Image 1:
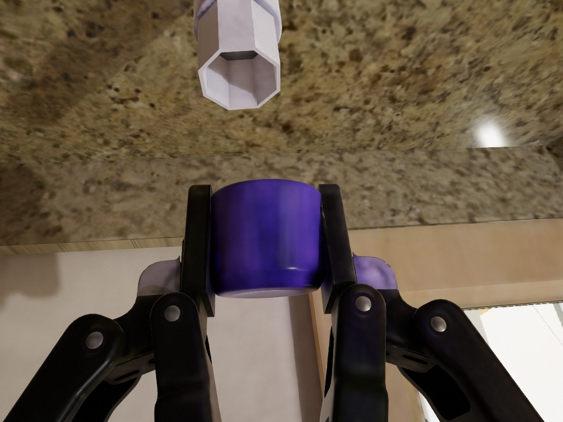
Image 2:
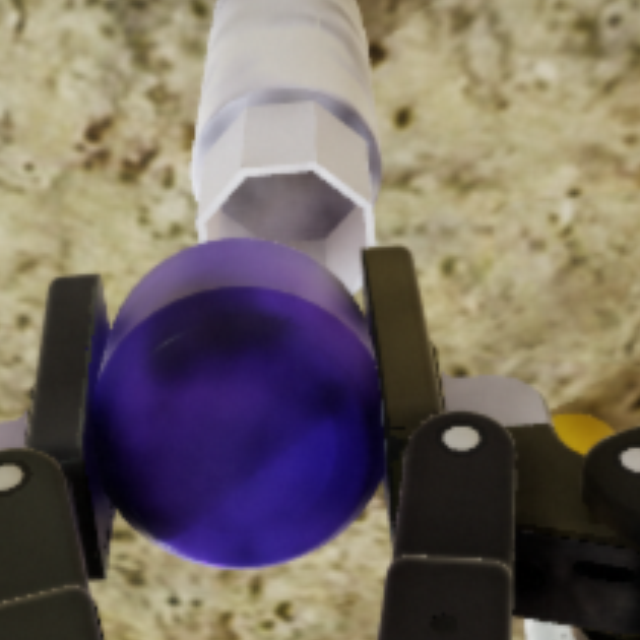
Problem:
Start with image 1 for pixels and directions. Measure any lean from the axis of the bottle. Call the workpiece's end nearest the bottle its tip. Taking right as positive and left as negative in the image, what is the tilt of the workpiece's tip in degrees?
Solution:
2°
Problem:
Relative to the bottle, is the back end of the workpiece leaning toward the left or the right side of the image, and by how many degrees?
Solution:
Toward the left side, 2 degrees
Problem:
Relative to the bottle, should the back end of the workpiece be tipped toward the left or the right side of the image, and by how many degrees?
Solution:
Toward the right side, 2 degrees
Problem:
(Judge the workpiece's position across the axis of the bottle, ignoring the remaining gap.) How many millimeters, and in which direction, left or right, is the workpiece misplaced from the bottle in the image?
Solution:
5.4 mm, right
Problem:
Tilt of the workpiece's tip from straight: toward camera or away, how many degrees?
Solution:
Toward, 13°
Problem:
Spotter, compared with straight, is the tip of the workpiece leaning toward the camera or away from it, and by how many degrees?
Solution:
Toward the camera, 13°
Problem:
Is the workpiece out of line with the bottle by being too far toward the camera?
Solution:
No
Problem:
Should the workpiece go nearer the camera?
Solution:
Yes
